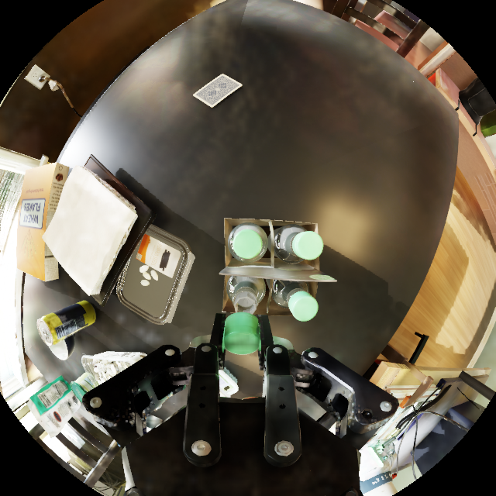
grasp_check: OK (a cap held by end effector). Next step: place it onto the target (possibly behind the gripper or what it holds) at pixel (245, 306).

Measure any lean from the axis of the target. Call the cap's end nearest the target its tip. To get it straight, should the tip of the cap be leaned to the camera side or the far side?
Lean it 22° to the far side.

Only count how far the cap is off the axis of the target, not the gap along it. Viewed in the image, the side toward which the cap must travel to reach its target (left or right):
Right

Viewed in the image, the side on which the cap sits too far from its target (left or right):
Left
